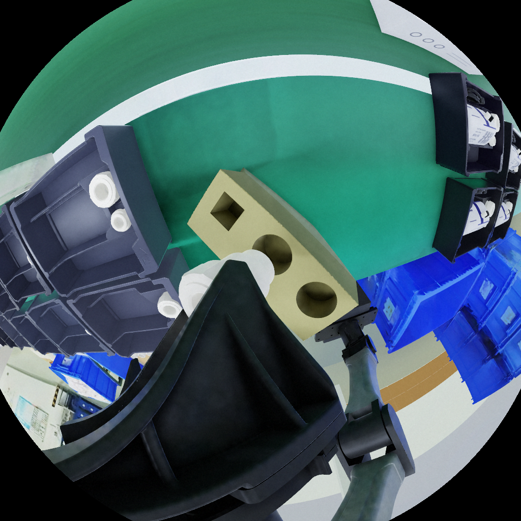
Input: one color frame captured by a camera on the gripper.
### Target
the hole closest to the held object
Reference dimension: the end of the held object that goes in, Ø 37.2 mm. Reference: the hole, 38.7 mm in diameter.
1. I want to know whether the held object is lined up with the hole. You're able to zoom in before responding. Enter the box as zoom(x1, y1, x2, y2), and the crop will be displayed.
zoom(220, 220, 320, 320)
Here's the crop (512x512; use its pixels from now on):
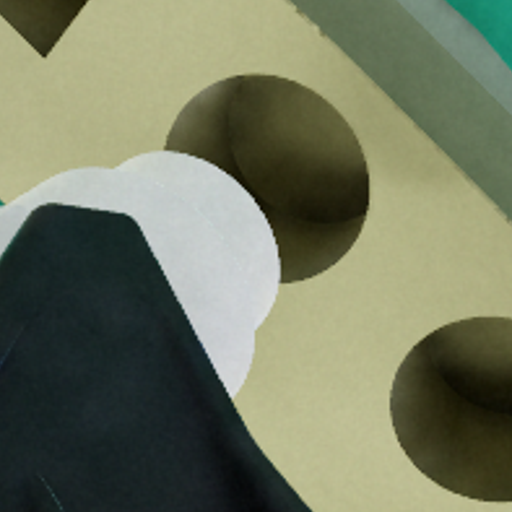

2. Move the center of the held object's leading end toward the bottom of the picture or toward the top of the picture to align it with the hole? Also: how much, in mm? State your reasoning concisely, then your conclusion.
Leading end at [184, 249], hole at [262, 182]
Gap along the axis ≈ 38.6 mm
Pushed straight in, it lands at [271, 173]
Its miss has a component of 10.0 px toward the top of the picture
Scale that way ≈ 5.43 px/mm
Offset = 10.0 / 5.43 = 1.8 mm
Answer: 1.8 mm down

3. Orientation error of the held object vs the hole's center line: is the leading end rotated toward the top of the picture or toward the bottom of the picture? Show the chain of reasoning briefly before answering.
Leading end at [184, 249]
10 mm back along its center line: [149, 280]
If it were straight, that would be at [154, 275]
The difference has a component of 5.4 px toward the bottom of the picture
At about 6.86 px/mm, that's 5.4 / 6.86 = 0.8 mm
Its tail end leans asin(0.8 / 10) = 5° that way, so its leading end points toward the top of the picture
Answer: up

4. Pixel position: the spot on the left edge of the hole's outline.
[162, 169]

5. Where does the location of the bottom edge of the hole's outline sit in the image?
[260, 282]

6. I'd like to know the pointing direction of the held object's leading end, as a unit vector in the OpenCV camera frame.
[0.45, -0.37, 0.81]

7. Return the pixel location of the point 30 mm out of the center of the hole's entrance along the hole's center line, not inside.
[196, 239]

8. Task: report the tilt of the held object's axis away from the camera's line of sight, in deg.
38

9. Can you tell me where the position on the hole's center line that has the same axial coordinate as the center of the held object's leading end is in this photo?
[173, 260]

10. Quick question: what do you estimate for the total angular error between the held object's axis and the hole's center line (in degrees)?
6
